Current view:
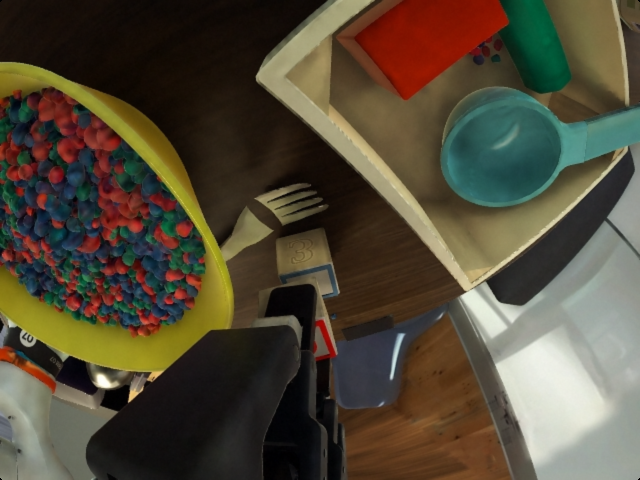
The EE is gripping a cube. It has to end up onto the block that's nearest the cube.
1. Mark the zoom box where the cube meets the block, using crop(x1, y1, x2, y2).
crop(210, 210, 360, 360)
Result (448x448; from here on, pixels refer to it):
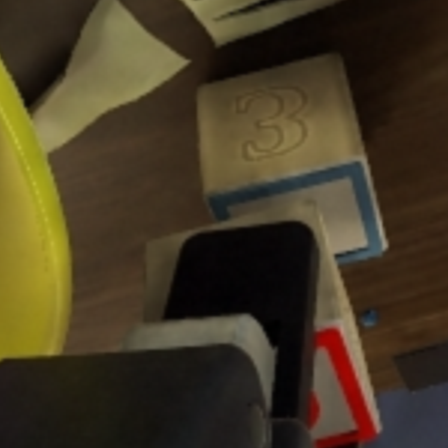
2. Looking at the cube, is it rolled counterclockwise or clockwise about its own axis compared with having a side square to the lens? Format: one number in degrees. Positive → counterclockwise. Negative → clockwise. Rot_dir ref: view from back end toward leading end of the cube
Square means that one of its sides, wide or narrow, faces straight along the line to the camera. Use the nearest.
12.1
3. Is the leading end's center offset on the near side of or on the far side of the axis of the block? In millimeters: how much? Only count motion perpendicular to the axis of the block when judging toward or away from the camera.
Near side, 0.5 mm
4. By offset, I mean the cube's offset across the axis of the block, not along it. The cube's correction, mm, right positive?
9.8 mm
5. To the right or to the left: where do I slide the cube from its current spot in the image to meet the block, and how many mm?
To the right, 9.8 mm
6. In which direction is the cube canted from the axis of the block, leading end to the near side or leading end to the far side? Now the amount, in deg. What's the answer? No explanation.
Far side, 12.0°
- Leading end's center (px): (253, 279)
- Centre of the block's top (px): (301, 230)
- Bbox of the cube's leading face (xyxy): [143, 192, 353, 351]
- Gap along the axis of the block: 10.1 mm
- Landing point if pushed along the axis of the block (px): (249, 234)
